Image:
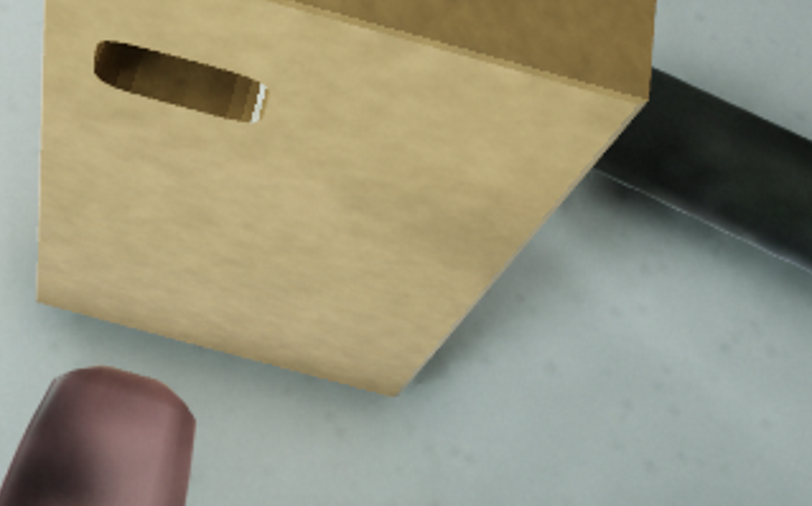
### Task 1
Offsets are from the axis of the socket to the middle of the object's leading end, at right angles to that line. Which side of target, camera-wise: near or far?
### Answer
Far.
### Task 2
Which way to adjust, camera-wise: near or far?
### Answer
Near.
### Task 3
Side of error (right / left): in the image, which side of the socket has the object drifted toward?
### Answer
Right
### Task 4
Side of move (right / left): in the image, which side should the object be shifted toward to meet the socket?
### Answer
Left
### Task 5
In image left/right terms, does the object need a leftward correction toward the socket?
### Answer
Yes
